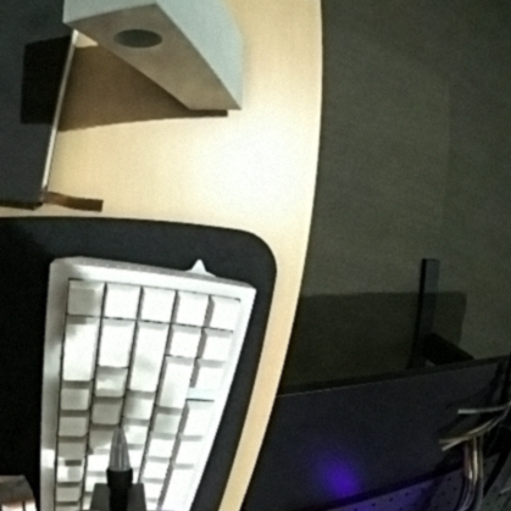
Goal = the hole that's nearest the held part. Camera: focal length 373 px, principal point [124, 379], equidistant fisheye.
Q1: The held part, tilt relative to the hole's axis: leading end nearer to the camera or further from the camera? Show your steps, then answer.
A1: Leading end at [119, 428]
30 mm back along its center line: [120, 496]
If it were straight, that would be at [117, 482]
The difference has a component of 18.6 px nearer to the camera
At about 1.53 px/mm, that's 18.6 / 1.53 = 12.2 mm
Its back end leans asin(12.2 / 30) = 24° that way, so its leading end points further from the camera
Final answer: Further

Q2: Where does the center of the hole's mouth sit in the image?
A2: [137, 39]

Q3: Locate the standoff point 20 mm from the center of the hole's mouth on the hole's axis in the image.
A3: [136, 89]

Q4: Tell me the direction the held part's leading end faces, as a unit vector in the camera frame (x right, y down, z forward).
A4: [-0.01, -1.00, -0.05]

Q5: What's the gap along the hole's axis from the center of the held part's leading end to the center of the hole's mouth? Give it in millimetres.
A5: 148.5 mm
